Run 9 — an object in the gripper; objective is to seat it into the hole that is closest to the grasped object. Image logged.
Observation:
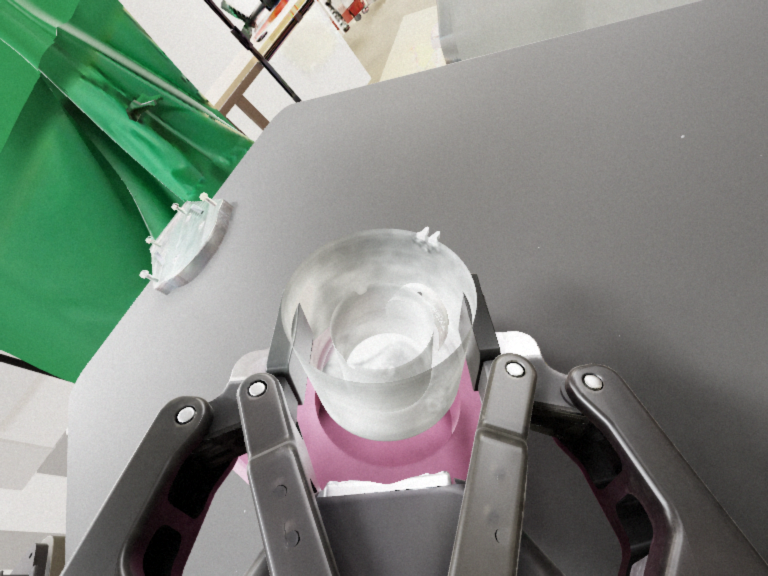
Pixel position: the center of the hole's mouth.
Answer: (388, 391)
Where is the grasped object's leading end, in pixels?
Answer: (387, 369)
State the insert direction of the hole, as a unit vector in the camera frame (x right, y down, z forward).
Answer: [-0.05, 0.72, 0.69]
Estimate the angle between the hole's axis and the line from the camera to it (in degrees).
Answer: 31
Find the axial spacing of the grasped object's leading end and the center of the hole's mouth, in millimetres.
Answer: 6.7
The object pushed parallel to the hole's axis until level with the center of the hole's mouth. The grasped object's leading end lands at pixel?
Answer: (386, 378)
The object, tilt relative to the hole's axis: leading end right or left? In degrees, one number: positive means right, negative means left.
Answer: 6
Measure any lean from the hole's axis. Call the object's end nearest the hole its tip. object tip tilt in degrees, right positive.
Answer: 6
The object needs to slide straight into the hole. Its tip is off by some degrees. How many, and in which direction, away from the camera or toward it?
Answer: 7 degrees, away from the camera.
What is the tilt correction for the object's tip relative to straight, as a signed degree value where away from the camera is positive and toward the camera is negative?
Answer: -7°
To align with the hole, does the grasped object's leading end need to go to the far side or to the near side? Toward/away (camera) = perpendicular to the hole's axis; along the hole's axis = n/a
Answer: Near side
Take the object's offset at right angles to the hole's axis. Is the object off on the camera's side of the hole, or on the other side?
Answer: the other side
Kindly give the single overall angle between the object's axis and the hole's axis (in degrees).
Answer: 10
